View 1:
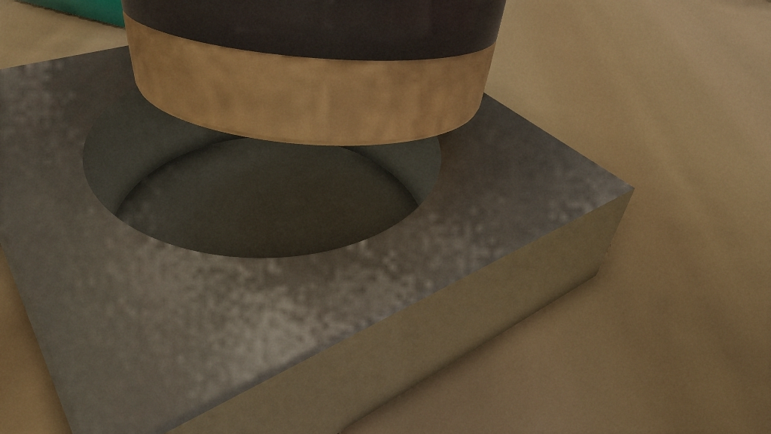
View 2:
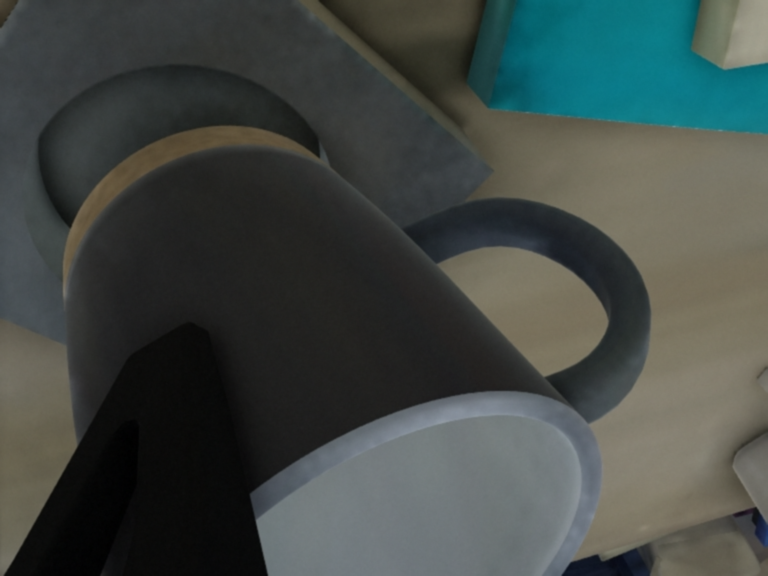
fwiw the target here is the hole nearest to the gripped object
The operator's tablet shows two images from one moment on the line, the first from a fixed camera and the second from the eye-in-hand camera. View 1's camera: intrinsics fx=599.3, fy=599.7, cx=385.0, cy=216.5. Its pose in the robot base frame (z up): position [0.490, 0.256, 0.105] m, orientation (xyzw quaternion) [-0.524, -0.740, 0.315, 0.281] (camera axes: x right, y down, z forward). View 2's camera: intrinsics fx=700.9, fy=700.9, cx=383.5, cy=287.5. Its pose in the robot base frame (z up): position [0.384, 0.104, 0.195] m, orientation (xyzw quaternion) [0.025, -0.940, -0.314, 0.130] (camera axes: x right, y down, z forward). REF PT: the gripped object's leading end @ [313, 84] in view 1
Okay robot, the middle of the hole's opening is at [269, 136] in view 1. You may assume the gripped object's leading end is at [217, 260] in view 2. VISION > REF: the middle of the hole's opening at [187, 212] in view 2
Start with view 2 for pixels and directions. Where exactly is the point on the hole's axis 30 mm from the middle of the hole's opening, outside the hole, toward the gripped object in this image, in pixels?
[189, 279]
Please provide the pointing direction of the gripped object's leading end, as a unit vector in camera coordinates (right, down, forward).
[-0.42, -0.54, 0.73]
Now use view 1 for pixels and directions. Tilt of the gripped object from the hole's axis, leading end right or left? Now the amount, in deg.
Left, 2.1 degrees
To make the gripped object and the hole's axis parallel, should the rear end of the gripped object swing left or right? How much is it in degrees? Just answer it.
Left, 2.1 degrees
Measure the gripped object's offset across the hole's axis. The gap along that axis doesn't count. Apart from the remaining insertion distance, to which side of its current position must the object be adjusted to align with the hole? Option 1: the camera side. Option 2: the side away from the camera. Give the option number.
1
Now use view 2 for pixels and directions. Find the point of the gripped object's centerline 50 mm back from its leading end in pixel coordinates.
[276, 382]
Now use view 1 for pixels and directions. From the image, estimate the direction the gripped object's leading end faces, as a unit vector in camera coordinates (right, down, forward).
[-0.09, 0.88, 0.47]
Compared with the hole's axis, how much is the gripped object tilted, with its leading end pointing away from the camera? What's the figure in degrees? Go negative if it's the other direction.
-11.5
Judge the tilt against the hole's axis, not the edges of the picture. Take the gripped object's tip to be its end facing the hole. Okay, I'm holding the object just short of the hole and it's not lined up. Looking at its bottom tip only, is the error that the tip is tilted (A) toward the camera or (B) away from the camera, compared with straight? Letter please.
A
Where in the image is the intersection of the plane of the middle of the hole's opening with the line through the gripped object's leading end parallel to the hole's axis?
[313, 129]
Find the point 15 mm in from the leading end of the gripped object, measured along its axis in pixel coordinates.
[316, 14]
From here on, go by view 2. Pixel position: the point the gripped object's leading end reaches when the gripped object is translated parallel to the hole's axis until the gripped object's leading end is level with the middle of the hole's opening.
[215, 236]
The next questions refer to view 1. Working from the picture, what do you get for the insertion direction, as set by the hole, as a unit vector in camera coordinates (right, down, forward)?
[-0.09, 0.76, 0.64]
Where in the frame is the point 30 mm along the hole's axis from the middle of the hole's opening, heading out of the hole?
[264, 6]
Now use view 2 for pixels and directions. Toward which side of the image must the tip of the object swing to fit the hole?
Right
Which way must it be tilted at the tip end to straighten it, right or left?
right
